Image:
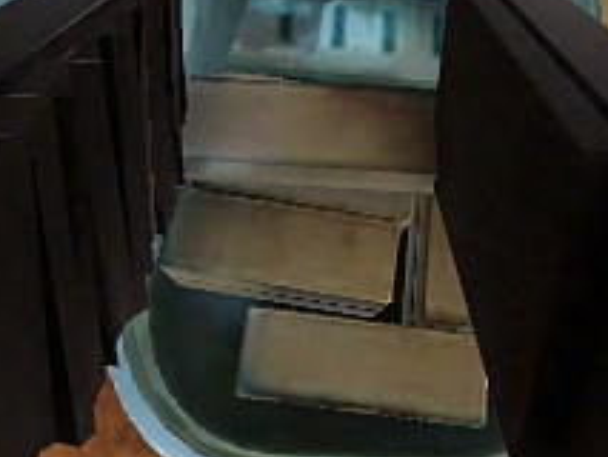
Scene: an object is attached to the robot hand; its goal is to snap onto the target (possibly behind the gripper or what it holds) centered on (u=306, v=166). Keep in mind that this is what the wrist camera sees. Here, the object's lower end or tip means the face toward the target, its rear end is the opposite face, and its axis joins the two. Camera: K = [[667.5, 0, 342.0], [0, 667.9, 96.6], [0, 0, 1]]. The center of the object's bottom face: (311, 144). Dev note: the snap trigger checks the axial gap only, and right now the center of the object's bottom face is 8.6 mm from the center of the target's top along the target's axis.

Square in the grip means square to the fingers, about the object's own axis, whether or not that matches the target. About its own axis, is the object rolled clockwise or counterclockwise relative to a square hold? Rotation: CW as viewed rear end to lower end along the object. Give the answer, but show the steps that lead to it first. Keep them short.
Across its lower end, its midline runs from (190, 137) to (431, 151)
Square in the fingers, that would run from (189, 140) to (431, 148)
So it's rolled about 2° clockwise
Answer: clockwise
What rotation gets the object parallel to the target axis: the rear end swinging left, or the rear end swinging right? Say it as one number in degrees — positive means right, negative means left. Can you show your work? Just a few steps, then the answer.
Lower end at (311, 144)
10 mm back along its center line: (312, 110)
If it were straight, that would be at (314, 117)
The difference has a component of 2.0 px left
At about 8.14 px/mm, that's 2.0 / 8.14 = 0.2 mm
Its rear end leans asin(0.2 / 10) = 1° that way, so its lower end points right
Answer: 1
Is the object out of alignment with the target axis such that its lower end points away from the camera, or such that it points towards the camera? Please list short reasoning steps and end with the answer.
If it were straight, the object would be seen about 19° from end-on
It's seen about 25° from end-on
Its rear end leans 25 - 19 = 6° away from the camera, so its lower end points towards the camera
Answer: towards
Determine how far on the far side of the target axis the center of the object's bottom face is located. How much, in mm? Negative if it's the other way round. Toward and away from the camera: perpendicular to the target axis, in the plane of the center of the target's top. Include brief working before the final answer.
Lower end at (311, 144), target at (306, 166)
Gap along the axis ≈ 8.6 mm
Pushed straight on, it lands at (309, 163)
Its miss has a component of 2.5 px away from the camera
Scale that way ≈ 6.48 px/mm
Offset = 2.5 / 6.48 = 0.4 mm
Answer: 0.4
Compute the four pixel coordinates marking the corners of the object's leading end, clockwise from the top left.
(196, 98), (430, 113), (432, 193), (183, 178)
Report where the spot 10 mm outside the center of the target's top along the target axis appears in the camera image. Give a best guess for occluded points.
(308, 143)
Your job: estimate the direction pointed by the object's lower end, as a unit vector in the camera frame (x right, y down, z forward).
[-0.06, 0.48, 0.87]
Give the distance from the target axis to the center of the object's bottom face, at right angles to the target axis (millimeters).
0.6 mm
